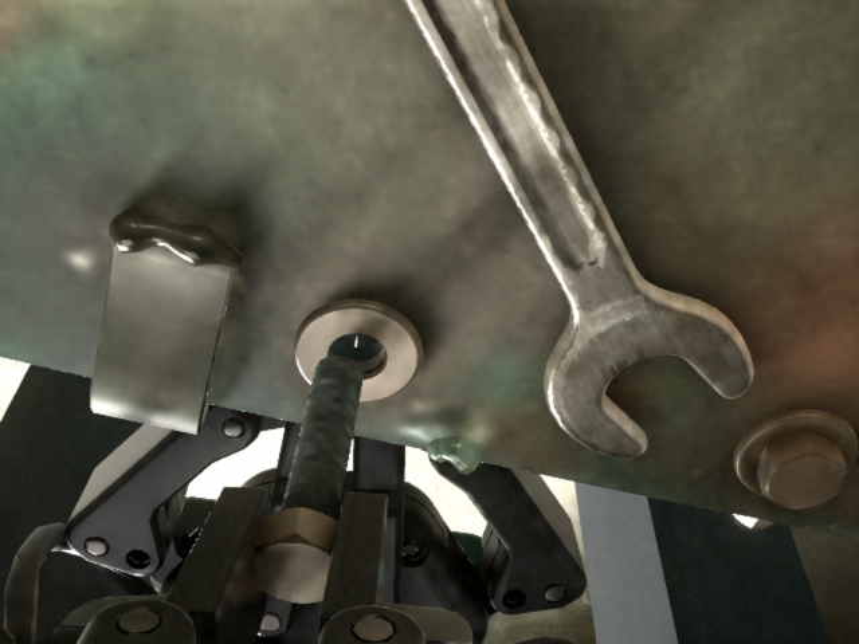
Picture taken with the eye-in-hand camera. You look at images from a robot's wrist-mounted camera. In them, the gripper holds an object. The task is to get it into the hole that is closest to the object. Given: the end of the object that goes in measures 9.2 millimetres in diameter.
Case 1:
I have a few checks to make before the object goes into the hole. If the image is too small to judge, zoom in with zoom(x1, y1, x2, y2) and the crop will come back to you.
zoom(220, 320, 470, 570)
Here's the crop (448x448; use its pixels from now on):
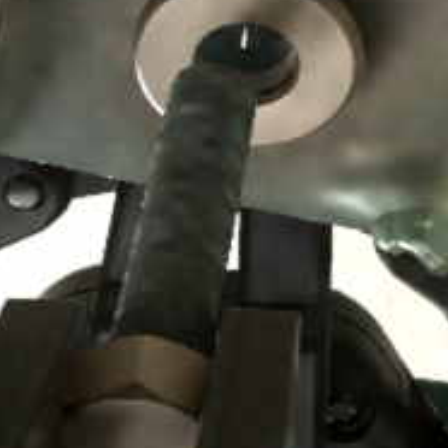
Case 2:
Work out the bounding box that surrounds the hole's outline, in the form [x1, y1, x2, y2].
[192, 22, 300, 106]
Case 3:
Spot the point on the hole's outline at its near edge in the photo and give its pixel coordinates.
(252, 22)
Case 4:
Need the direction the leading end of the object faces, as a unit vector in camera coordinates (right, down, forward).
[0.07, -0.61, 0.79]
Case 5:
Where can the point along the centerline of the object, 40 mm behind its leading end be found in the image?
(150, 393)
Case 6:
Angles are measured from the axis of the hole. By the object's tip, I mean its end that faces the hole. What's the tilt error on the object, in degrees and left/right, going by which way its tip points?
3° right
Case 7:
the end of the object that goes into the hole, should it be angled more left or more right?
left
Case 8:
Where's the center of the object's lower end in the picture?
(215, 91)
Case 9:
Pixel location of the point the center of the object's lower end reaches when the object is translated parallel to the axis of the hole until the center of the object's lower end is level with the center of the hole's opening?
(216, 81)
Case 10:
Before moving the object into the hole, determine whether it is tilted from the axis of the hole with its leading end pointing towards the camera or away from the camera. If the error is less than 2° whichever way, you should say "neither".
neither
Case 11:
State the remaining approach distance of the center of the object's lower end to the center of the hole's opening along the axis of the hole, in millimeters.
1.5 mm
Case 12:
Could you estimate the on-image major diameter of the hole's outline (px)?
109 px
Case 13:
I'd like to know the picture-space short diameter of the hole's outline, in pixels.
84 px
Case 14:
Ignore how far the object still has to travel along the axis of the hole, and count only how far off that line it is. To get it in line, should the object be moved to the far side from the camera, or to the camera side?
To the camera side, 2.7 mm.
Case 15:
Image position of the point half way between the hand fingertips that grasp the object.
(153, 408)
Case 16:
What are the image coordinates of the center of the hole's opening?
(246, 65)
